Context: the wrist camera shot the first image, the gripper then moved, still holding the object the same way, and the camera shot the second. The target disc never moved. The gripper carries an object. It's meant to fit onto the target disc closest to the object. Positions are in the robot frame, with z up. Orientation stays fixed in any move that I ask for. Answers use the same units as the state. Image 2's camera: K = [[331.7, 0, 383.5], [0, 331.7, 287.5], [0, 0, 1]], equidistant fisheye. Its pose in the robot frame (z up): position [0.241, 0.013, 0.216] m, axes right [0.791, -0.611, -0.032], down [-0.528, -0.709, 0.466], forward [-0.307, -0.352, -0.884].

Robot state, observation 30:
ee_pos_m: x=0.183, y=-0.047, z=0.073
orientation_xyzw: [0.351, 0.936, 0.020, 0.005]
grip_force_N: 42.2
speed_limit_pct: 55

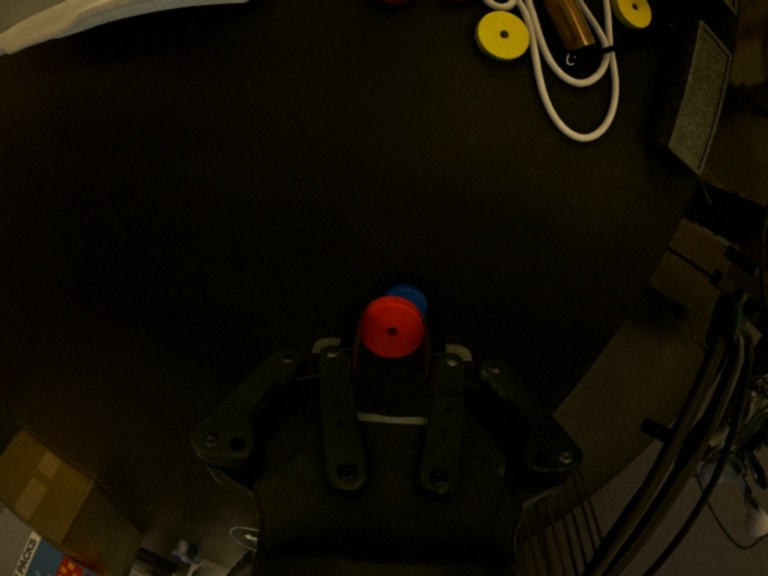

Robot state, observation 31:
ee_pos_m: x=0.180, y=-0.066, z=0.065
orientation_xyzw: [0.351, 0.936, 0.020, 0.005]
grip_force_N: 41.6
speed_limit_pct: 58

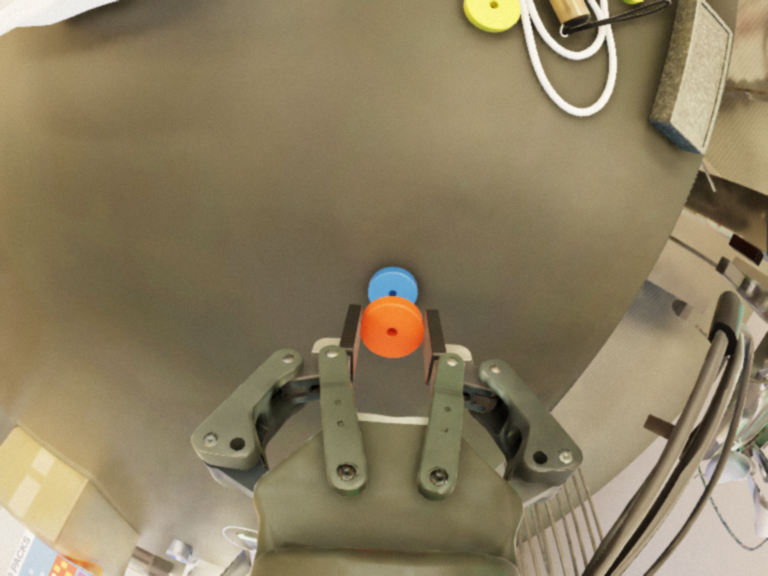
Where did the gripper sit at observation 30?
x=0.183, y=-0.047, z=0.073
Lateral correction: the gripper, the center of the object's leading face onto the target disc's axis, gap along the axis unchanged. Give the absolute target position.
x=0.174, y=-0.074, z=0.065
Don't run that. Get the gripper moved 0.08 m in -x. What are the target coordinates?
x=0.100, y=-0.066, z=0.065
